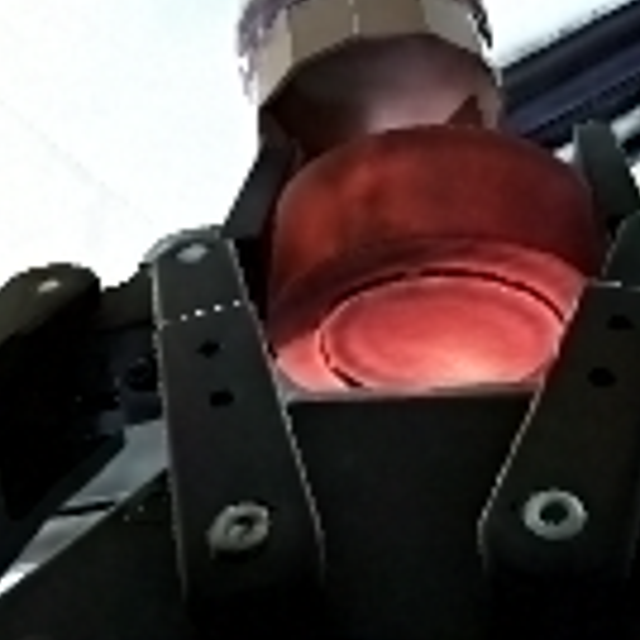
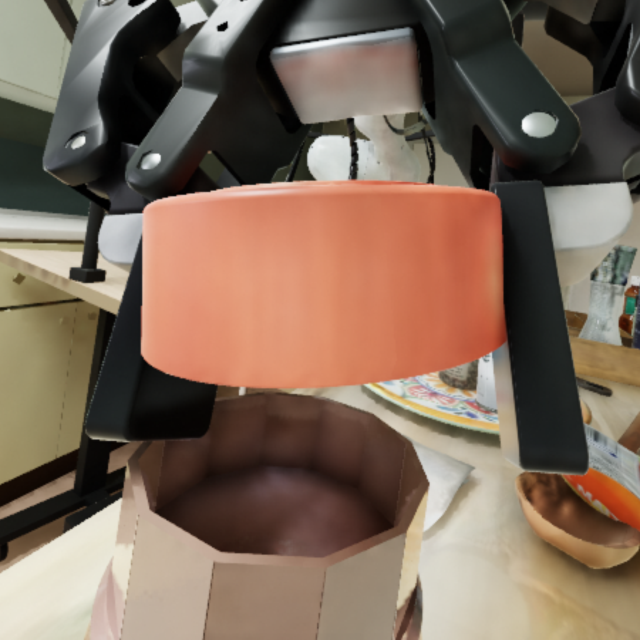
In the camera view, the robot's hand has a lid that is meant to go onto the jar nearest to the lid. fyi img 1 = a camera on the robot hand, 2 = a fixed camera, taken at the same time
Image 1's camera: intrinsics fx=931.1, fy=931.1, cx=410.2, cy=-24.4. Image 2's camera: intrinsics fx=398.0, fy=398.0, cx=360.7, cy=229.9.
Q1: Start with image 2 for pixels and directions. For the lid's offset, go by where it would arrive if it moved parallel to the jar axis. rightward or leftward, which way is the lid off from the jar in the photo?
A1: rightward
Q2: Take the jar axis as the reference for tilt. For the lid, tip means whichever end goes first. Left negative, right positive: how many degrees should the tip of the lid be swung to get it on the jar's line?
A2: -10°
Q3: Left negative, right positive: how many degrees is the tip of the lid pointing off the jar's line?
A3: 10°
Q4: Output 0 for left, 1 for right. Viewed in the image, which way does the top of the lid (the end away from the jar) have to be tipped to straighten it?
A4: 1
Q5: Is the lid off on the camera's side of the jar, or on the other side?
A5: the camera's side
